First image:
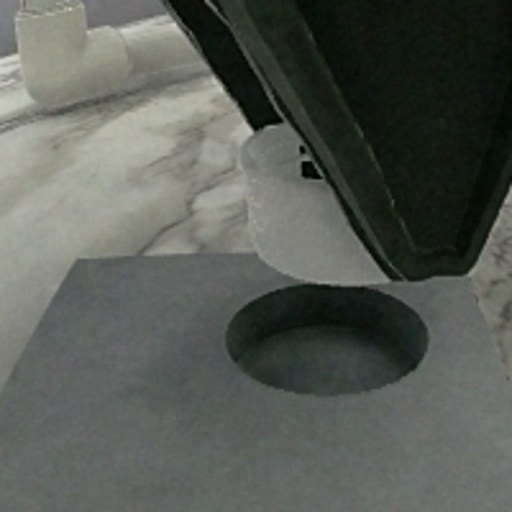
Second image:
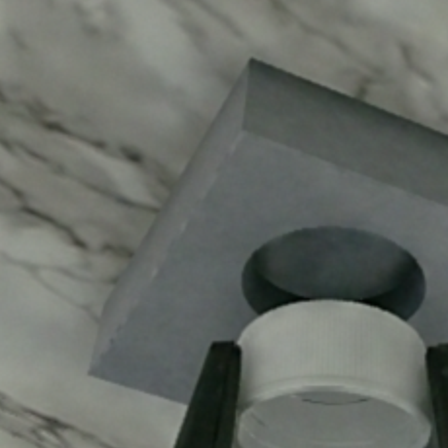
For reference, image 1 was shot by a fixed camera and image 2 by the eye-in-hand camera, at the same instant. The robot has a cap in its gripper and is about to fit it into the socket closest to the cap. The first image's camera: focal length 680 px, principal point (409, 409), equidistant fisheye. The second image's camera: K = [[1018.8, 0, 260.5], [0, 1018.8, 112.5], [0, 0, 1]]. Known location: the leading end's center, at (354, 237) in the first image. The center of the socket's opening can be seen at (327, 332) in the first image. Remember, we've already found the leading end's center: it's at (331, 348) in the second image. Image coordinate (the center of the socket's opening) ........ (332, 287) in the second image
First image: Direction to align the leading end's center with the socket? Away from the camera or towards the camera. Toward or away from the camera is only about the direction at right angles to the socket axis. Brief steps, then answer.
The first image: leading end at (354, 237), socket at (327, 332)
The second image: leading end at (331, 348), socket at (332, 287)
Let g be the gap along the axis, d the offset away from the first image's camera, and s the offset to the right in the first image
s ≈ 3.7 mm
In the first image it looks 14.1 mm out along the axis: 0.84 g + 0.55 d - 0.01 s = 14.1
In the second image it looks 0.0 mm across the axis (right is positive): -0.87 d + 0.48 s = 0.0
Solving: g = 15.5 mm, d = 2.0 mm
So: towards
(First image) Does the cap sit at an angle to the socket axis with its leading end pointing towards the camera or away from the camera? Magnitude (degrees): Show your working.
If it were straight, the cap would be seen about 65° from end-on
It's seen about 63° from end-on
Its rear end leans 65 - 63 = 2° towards the camera, so its leading end points away from the camera
So: away, 2°
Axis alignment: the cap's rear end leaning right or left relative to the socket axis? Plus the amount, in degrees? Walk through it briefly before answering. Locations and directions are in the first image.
Leading end at (354, 237)
10 mm back along its center line: (353, 174)
If it were straight, that would be at (357, 173)
The difference has a component of 4.0 px left
At about 7.17 px/mm, that's 4.0 / 7.17 = 0.6 mm
Its rear end leans asin(0.6 / 10) = 3° that way, so its leading end points right
So: left, 3°
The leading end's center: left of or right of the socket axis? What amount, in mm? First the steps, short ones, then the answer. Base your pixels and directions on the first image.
Leading end at (354, 237), socket at (327, 332)
Gap along the axis ≈ 15.5 mm
Pushed straight in, it lands at (351, 325)
Its miss has a component of 23.7 px right
Scale that way ≈ 6.35 px/mm
Offset = 23.7 / 6.35 = 3.7 mm
So: right, 3.7 mm
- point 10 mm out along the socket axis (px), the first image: (328, 275)
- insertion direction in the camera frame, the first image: [-0.08, 0.77, 0.63]
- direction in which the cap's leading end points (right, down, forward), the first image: [-0.03, 0.74, 0.67]
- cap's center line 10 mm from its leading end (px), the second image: (329, 407)
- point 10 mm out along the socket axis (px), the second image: (331, 335)
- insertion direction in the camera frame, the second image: [0.07, -0.68, 0.73]
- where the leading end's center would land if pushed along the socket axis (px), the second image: (333, 271)
